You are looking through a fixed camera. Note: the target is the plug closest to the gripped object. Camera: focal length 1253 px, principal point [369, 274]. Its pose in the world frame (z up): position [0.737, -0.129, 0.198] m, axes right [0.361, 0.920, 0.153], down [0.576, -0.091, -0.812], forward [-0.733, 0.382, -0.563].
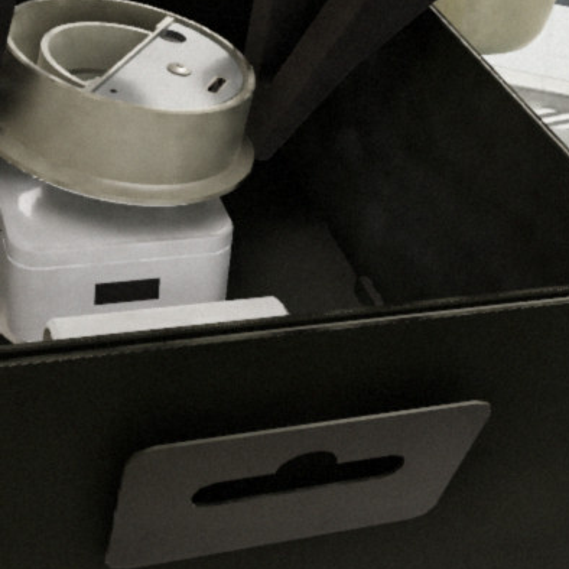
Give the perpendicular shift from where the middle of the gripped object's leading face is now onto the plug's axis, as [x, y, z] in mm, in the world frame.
[-2.1, -1.9, 0.0]
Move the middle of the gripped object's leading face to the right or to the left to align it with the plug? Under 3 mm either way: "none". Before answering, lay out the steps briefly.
Leading end at [114, 133], plug at [101, 170]
Gap along the axis ≈ 10.0 mm
Pushed straight on, it lands at [112, 175]
Its miss has a component of 11.3 px to the right
Scale that way ≈ 4.9 px/mm
Offset = 11.3 / 4.9 = 2.3 mm
Answer: none
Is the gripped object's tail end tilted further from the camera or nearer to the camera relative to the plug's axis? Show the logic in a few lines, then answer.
Leading end at [114, 133]
10 mm back along its center line: [123, 89]
If it were straight, that would be at [116, 89]
The difference has a component of 0.7 px further from the camera
At about 2.33 px/mm, that's 0.7 / 2.33 = 0.3 mm
Its tail end leans asin(0.3 / 10) = 2° that way, so its leading end points nearer to the camera
Answer: further
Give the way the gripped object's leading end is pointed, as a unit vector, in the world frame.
[0.00, -0.14, -0.99]
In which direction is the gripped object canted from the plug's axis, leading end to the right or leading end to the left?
left
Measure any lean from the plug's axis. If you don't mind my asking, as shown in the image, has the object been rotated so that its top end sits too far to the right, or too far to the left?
Its top end sits 8° too far to the right.
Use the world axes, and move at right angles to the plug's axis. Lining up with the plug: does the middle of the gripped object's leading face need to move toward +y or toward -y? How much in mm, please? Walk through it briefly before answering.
Move to the right ≈ -2.3 mm, along [0.22, 0.97, 0.00]
Move further from the camera ≈ 1.7 mm, along [-0.97, 0.22, 0.00]
y: -2.3 × 0.97 + 1.7 × 0.22 = -1.9 mm
Answer: 1.9 mm -y
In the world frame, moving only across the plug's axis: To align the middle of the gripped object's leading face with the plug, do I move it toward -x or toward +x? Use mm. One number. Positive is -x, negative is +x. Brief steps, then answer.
Move to the right ≈ -2.3 mm, along [0.22, 0.97, 0.00]
Move further from the camera ≈ 1.7 mm, along [-0.97, 0.22, 0.00]
x: -2.3 × 0.22 + 1.7 × -0.97 = -2.2 mm
Answer: 2.2
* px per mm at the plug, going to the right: 4.9
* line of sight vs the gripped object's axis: 63°
